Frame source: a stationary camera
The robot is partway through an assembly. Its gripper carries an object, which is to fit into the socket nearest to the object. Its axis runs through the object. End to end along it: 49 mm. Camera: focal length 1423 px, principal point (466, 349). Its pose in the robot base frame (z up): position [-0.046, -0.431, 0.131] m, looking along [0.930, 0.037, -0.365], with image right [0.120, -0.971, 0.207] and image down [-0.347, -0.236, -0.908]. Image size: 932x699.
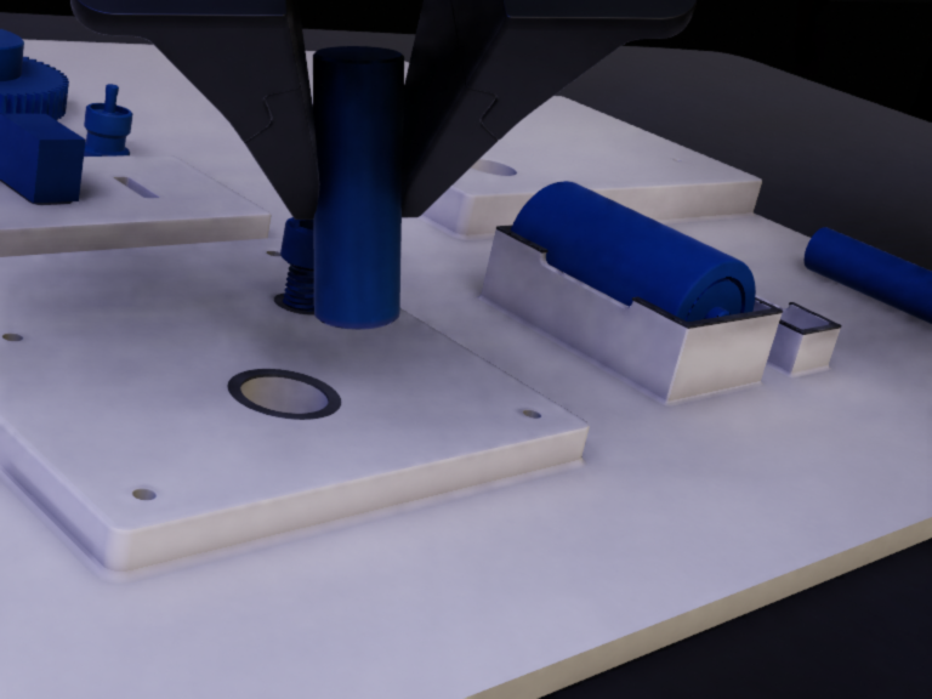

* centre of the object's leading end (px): (357, 315)
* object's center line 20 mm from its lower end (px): (357, 213)
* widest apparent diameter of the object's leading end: 85 px
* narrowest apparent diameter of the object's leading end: 29 px
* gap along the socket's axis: 18.8 mm

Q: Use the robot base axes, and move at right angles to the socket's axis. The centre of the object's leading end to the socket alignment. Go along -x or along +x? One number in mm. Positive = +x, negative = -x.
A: -0.9
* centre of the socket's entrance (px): (284, 393)

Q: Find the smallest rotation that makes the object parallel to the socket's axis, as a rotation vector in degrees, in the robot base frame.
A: [10, 0, 0]
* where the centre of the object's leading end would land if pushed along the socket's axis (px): (339, 404)

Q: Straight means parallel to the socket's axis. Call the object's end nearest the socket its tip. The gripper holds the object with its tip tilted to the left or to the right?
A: The tip is tilted to the right.

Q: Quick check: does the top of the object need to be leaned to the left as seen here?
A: No.
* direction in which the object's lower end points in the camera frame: [-0.03, 0.93, 0.36]

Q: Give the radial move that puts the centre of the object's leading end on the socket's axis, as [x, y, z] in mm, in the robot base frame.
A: [-0.9, 10.8, 0.0]

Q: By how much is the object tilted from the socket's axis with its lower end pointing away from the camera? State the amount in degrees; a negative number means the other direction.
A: -1
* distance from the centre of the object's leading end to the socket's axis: 10.8 mm
